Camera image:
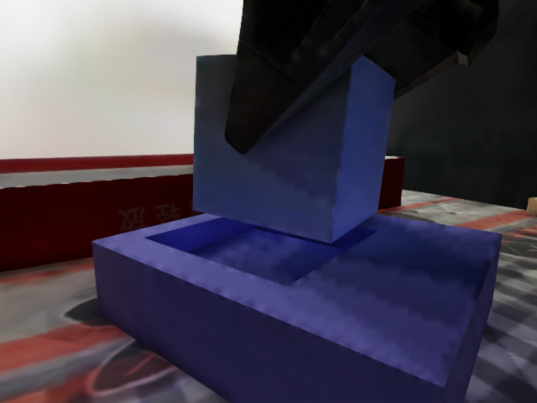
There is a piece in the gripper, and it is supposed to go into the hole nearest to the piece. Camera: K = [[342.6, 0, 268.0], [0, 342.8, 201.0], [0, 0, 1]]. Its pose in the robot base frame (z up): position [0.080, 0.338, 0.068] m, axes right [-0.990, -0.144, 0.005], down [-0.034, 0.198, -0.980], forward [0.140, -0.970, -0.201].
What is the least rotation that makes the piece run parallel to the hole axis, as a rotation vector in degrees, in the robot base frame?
[0, 4, 0]

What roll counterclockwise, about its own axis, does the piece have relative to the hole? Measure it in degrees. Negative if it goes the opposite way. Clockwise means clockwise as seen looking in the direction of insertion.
7

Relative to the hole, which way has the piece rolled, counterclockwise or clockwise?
counterclockwise

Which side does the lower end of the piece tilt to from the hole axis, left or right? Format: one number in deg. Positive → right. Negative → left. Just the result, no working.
-4

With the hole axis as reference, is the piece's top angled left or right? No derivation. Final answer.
right

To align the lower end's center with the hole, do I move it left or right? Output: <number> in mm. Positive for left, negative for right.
10.2

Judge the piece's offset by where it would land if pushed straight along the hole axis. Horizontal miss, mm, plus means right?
10.2 mm

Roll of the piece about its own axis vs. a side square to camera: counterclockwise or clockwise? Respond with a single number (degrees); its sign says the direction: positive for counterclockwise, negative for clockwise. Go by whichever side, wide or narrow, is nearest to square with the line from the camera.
-27

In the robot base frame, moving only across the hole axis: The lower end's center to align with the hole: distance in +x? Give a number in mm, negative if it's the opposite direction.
7.8

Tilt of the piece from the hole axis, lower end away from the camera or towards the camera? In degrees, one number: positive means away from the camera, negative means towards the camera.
1

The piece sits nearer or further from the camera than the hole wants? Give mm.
Further, 21.0 mm.

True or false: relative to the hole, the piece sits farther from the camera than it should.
True

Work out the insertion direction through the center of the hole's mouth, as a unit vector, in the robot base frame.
[0.00, 0.00, -1.00]

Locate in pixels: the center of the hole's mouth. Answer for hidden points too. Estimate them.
(265, 234)

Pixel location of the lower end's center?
(291, 211)

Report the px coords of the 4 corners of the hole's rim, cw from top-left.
(143, 237), (254, 208), (378, 230), (287, 286)

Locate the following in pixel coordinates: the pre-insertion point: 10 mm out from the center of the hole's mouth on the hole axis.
(265, 208)

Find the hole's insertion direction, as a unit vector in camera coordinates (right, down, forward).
[0.00, 0.98, 0.20]

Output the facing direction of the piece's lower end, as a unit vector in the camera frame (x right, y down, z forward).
[-0.07, 0.97, 0.21]

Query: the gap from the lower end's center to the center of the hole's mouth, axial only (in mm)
4.1 mm

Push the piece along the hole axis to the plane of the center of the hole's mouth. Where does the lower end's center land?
(290, 220)
